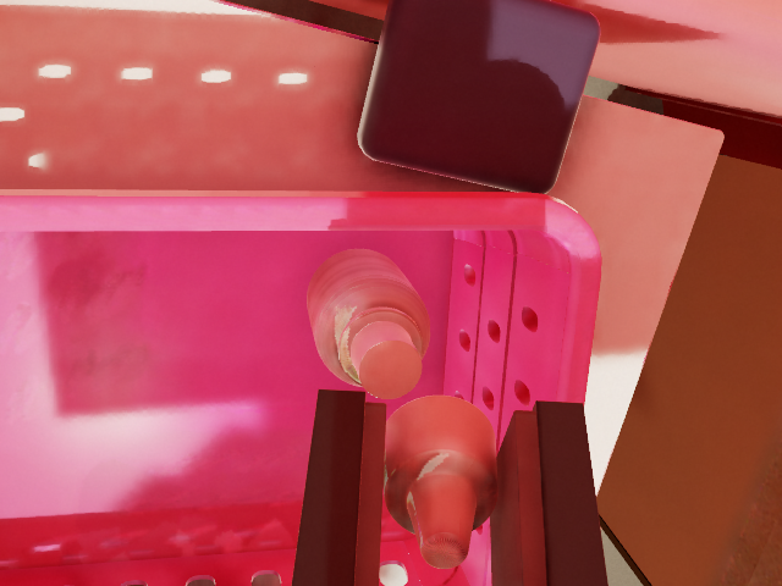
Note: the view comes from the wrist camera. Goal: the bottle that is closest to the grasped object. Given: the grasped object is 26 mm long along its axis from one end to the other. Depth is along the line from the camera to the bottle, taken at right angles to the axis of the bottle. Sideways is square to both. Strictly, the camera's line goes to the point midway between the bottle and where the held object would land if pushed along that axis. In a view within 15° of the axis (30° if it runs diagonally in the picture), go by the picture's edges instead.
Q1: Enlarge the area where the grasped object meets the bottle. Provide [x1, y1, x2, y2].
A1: [270, 260, 580, 570]
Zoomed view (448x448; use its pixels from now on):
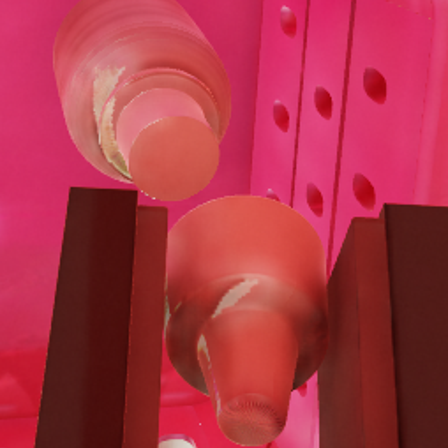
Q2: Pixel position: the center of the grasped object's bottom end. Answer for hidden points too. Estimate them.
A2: (241, 261)
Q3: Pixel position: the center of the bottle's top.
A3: (174, 159)
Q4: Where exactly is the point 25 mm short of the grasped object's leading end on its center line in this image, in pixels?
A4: (251, 419)
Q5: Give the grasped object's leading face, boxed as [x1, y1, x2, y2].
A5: [159, 192, 324, 326]
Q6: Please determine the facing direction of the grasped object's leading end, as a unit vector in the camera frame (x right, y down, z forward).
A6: [0.01, -0.45, 0.89]
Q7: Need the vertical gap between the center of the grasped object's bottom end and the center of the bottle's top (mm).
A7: 30.8 mm
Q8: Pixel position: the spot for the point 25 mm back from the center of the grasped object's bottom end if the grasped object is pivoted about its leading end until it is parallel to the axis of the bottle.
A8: (303, 387)
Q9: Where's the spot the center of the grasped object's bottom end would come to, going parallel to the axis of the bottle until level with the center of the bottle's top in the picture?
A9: (188, 154)
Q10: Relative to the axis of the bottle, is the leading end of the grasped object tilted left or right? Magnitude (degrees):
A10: Right, 13°
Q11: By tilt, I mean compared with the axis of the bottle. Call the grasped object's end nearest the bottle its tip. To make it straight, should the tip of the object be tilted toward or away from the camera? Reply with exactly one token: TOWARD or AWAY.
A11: AWAY
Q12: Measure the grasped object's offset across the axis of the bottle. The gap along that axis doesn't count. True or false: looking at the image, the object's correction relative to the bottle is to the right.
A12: False
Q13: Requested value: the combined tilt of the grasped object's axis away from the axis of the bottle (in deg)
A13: 14°
